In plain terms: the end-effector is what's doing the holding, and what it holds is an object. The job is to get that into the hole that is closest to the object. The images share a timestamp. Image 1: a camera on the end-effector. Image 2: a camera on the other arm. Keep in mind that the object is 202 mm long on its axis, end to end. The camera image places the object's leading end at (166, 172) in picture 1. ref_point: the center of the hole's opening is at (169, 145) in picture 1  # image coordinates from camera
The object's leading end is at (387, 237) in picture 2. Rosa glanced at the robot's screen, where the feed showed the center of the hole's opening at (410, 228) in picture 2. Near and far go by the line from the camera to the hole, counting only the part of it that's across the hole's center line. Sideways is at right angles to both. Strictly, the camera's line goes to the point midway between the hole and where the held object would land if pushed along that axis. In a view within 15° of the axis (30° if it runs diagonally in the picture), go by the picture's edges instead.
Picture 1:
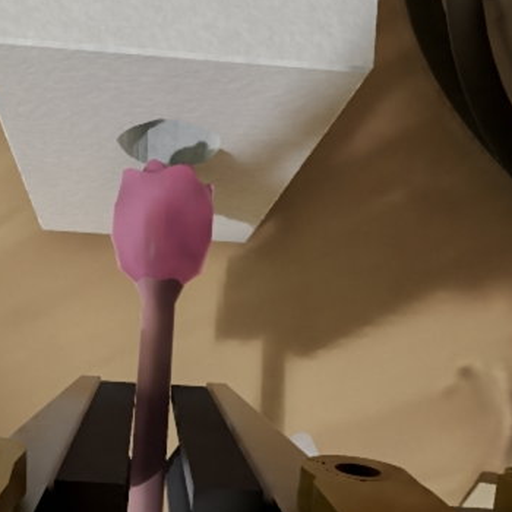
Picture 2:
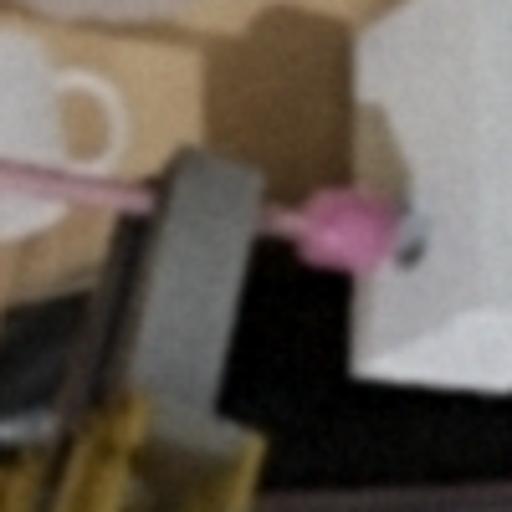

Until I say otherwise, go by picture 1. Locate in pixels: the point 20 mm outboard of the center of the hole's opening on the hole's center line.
(164, 244)

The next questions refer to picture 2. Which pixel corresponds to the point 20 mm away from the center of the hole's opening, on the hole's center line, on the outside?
(337, 219)

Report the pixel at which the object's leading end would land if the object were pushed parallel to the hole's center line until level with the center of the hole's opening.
(411, 240)

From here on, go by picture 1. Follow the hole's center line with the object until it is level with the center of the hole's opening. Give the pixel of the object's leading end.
(168, 137)

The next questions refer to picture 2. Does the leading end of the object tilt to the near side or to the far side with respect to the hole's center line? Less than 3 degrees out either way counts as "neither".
neither

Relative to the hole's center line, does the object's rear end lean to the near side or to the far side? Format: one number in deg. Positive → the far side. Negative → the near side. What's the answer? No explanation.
-1

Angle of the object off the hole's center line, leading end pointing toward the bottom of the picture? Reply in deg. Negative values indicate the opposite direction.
0

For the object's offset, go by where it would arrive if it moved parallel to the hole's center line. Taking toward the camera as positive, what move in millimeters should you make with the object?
-1.6 mm

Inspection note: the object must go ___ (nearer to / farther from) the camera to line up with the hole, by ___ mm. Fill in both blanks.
Farther from, 1.6 mm
